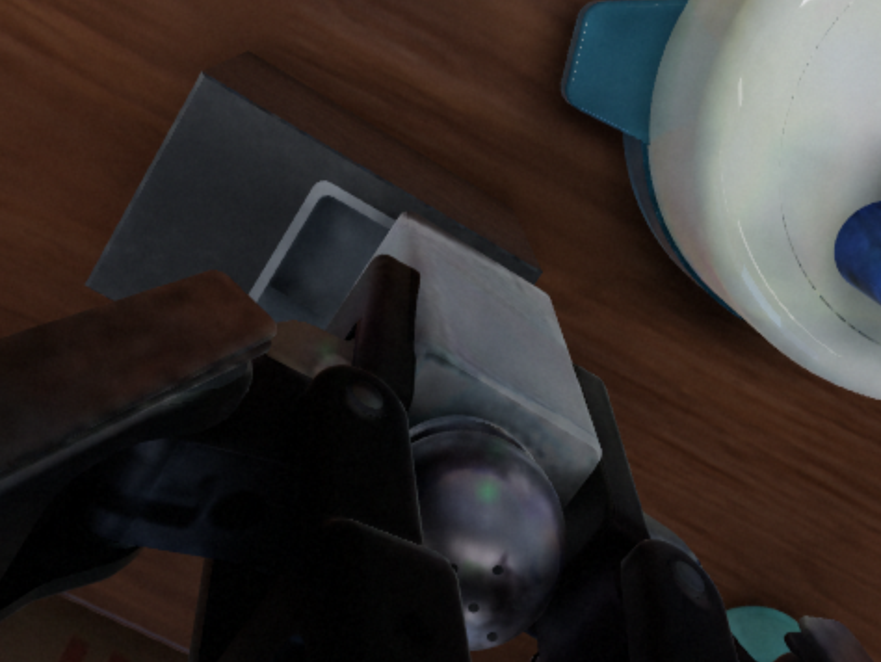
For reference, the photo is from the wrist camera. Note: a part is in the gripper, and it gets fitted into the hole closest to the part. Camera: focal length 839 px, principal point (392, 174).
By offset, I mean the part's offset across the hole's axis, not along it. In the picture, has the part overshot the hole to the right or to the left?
It has overshot to the right.
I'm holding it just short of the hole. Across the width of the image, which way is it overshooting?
To the right.
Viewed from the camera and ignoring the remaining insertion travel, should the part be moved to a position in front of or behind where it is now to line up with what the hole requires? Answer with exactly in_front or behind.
behind
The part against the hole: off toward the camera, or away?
toward the camera
